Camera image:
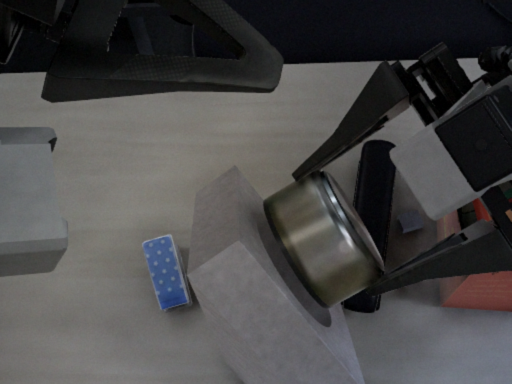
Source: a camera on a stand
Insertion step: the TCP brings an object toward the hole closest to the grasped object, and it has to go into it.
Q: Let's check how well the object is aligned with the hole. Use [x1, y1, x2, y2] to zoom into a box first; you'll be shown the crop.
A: [170, 150, 400, 380]
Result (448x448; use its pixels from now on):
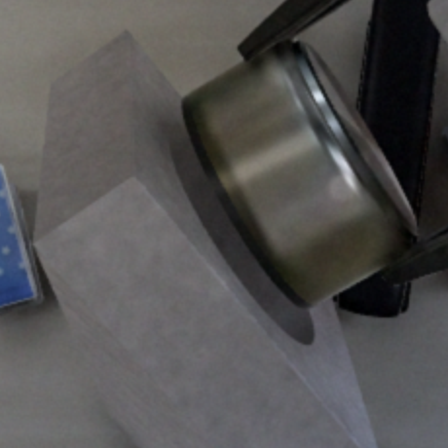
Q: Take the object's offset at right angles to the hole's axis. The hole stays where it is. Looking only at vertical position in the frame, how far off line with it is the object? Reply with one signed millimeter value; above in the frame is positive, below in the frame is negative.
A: +7.7 mm
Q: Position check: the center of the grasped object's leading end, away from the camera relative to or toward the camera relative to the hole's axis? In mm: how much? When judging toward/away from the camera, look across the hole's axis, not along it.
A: Unclear from this view: somewhere between 7.0 mm toward and 5.0 mm away. A closer look or another angle would help.
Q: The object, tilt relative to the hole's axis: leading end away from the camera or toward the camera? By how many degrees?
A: 0°
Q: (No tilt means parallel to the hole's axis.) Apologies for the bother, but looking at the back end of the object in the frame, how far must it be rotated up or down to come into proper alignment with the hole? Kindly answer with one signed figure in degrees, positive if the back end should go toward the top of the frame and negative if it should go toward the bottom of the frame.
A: +4°
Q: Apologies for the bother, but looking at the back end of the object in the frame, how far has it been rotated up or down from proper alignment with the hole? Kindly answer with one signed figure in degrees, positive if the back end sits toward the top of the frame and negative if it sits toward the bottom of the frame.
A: -4°
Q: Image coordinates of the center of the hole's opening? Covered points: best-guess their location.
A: (243, 236)
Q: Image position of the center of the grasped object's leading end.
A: (247, 200)
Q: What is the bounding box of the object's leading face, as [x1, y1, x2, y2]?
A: [181, 95, 311, 310]
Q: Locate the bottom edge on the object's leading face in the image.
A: (310, 308)
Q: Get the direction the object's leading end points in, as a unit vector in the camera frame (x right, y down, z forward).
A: [-0.84, 0.51, 0.19]
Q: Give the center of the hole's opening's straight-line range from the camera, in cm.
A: 37.7 cm
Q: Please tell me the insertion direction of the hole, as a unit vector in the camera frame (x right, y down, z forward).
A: [-0.80, 0.56, 0.19]
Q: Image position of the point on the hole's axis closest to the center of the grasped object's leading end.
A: (261, 224)
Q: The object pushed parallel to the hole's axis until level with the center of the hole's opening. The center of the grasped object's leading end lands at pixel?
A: (229, 212)
